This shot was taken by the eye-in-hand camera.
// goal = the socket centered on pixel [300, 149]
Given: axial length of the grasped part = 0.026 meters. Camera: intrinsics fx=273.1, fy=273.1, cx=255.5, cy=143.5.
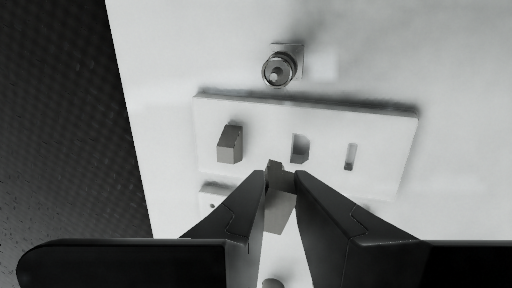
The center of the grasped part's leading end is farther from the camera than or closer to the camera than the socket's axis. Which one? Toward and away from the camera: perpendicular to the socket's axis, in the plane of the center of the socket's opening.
farther

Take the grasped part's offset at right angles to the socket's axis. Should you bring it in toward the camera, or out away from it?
In toward the camera

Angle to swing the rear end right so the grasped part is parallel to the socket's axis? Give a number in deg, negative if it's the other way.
-14
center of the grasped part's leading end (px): [271, 175]
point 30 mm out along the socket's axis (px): [293, 179]
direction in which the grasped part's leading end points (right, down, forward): [0.00, -0.45, 0.89]
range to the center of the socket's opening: 15.2 cm
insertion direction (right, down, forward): [0.24, -0.43, 0.87]
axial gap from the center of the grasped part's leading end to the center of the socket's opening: 27.8 mm
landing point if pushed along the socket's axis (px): [281, 149]
